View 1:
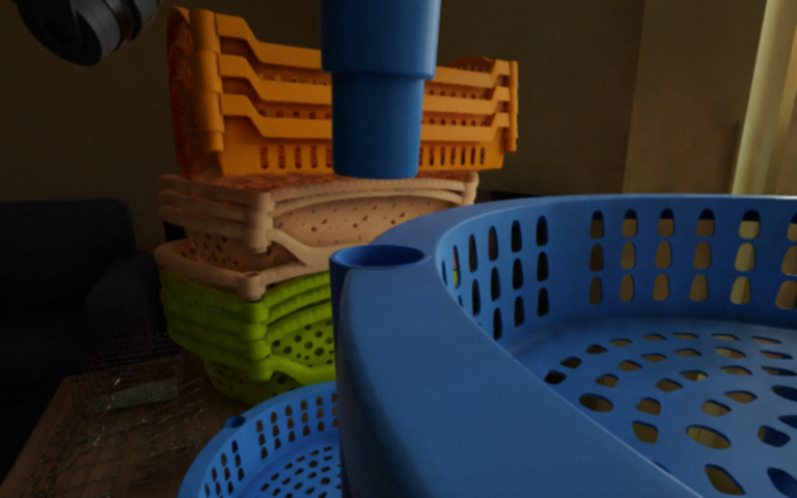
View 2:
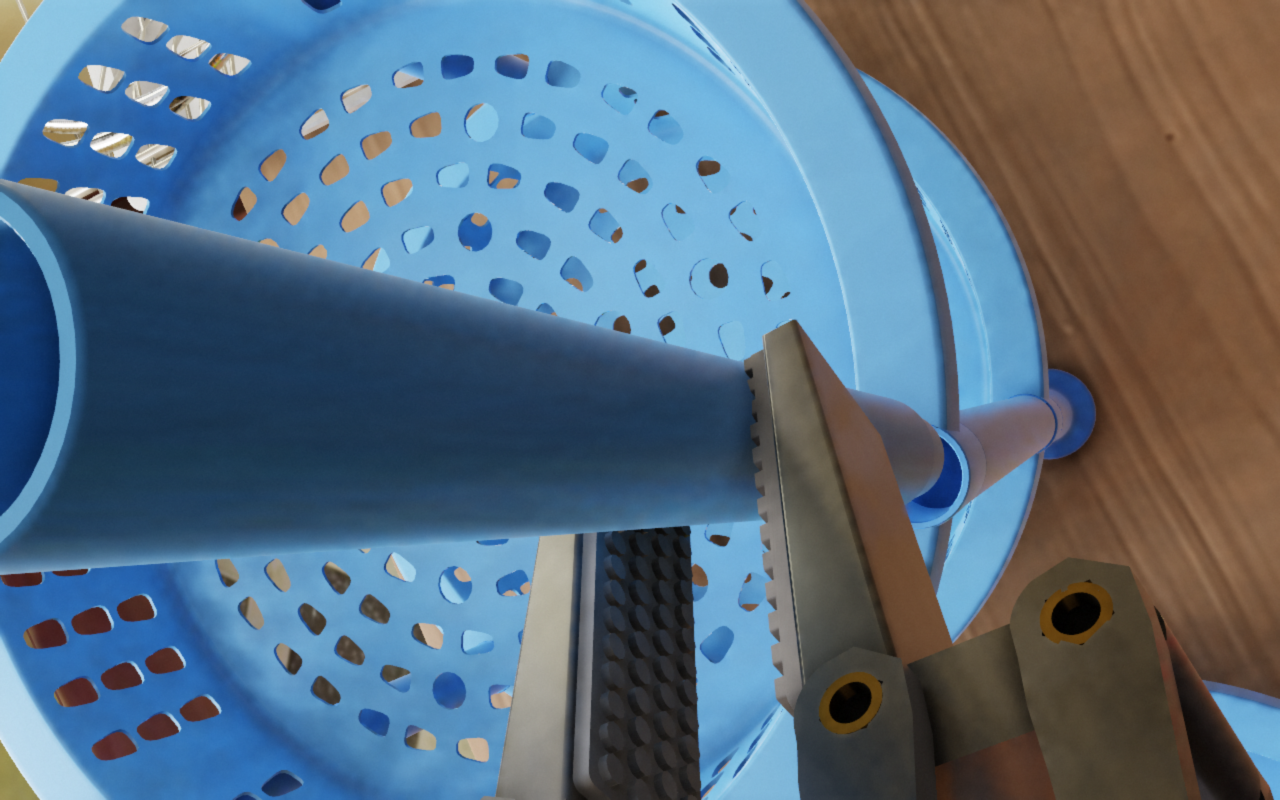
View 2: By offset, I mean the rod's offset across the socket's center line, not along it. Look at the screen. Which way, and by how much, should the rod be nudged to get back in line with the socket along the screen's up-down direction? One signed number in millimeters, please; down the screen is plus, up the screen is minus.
+5.3 mm

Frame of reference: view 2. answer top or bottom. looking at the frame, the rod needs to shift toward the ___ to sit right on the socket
bottom

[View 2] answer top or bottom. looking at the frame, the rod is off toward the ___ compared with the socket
top

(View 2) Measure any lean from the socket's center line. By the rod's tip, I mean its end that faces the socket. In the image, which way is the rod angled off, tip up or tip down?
Tip down

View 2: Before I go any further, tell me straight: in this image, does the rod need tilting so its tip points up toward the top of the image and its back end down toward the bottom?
Yes

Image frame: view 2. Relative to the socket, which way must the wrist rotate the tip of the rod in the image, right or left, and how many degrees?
Left, 3 degrees

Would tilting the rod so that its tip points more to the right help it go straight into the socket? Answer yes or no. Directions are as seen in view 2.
no
